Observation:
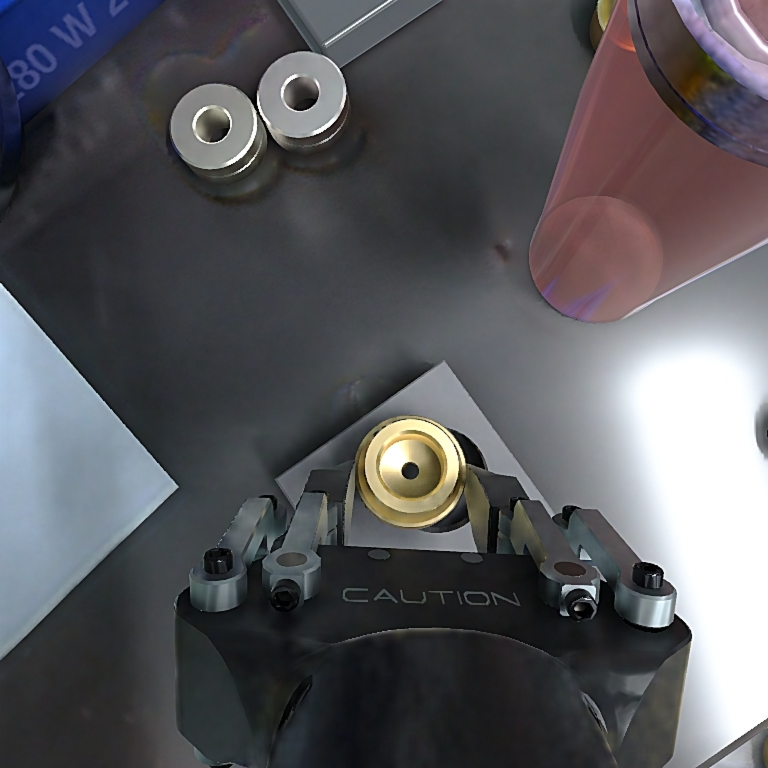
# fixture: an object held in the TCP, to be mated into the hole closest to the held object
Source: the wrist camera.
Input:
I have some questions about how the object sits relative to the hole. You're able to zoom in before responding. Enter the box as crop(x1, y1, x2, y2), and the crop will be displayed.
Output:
crop(260, 320, 530, 590)
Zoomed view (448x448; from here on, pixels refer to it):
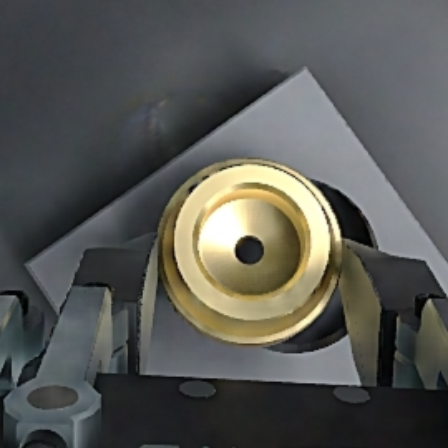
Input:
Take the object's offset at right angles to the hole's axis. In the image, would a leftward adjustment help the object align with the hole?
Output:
No
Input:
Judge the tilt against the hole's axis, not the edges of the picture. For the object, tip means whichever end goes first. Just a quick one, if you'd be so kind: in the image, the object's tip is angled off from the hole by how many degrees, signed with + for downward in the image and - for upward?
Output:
+10.9°
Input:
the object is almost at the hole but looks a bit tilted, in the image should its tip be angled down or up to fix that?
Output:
its tip should be angled up.
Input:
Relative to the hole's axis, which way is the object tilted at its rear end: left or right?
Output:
Right
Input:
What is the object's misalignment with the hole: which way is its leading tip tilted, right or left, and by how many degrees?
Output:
Left, 4.3 degrees
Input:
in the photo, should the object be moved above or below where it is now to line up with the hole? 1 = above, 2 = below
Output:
2
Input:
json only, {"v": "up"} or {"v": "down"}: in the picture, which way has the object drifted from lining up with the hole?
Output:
{"v": "up"}
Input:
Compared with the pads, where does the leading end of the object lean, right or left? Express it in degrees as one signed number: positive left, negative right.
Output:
-0.3
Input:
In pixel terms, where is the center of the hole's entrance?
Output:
[291, 264]
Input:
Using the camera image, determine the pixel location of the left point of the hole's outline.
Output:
[204, 263]
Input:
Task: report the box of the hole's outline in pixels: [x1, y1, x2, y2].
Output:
[204, 176, 380, 353]
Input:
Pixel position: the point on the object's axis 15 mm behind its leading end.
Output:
[249, 249]
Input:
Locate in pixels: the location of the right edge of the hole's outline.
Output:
[380, 264]
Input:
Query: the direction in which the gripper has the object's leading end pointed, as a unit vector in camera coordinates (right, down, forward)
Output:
[0.00, 0.27, 0.96]
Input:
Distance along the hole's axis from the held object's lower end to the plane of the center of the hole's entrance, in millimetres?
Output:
Unclear when looking along the axis: probably 1 to 26 mm. A side view would help.
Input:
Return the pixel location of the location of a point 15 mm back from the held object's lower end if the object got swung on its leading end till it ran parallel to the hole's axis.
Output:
[244, 262]
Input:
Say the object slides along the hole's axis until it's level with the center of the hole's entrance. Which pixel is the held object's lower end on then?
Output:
[248, 255]
